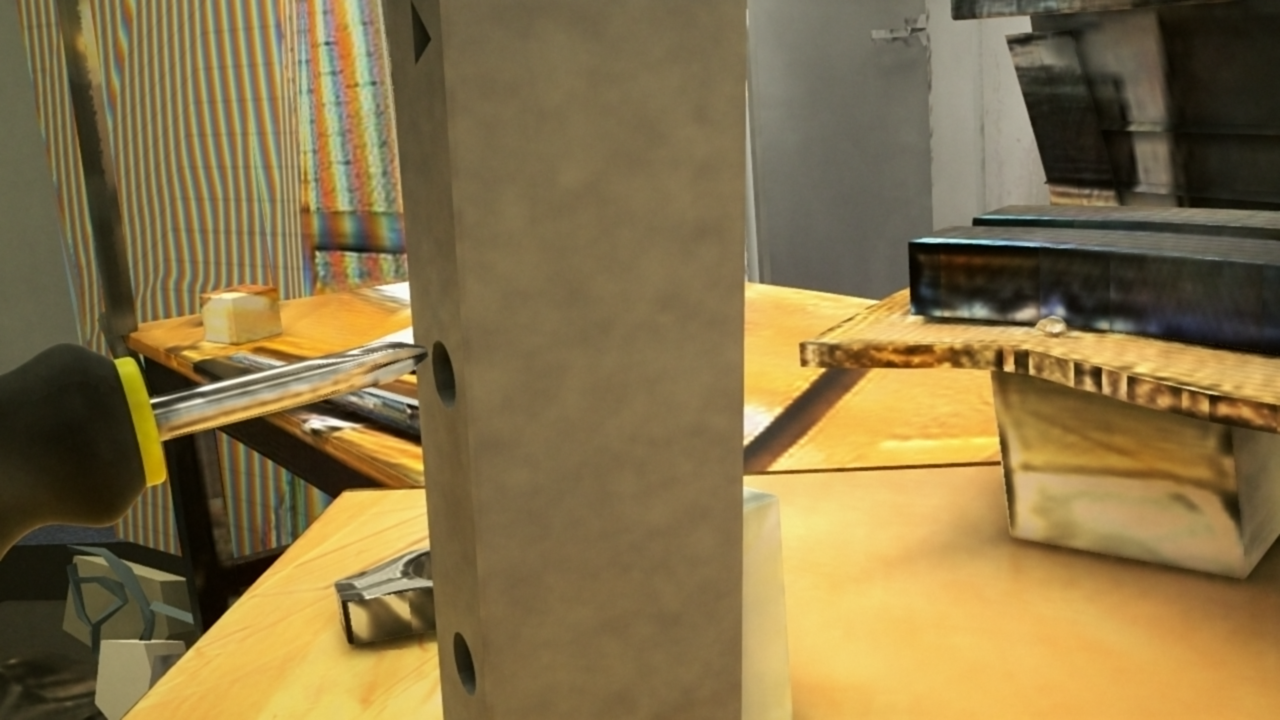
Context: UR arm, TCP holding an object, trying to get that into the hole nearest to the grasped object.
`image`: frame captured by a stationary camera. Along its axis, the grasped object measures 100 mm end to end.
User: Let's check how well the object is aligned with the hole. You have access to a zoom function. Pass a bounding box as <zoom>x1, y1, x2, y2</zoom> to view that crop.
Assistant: <zoom>160, 150, 540, 530</zoom>
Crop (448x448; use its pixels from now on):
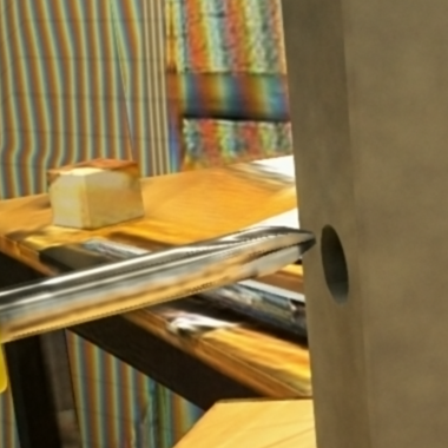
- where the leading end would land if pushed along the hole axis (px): (335, 233)
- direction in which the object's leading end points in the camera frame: [0.89, -0.24, 0.39]
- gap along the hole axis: 3 mm

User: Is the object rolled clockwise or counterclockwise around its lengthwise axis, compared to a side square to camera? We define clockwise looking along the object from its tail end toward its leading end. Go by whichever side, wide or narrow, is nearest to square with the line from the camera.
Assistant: clockwise
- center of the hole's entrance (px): (334, 265)
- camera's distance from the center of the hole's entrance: 20.3 cm
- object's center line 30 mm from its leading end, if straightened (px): (52, 284)

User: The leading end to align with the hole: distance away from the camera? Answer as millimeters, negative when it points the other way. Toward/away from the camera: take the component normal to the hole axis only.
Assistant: +3

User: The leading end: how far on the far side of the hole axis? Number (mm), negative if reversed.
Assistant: -3
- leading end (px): (314, 237)

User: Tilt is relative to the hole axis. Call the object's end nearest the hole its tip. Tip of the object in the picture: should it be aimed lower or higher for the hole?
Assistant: lower

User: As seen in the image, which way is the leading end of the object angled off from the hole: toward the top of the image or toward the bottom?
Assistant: top
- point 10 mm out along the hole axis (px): (252, 281)
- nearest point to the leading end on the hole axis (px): (313, 269)
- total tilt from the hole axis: 4°
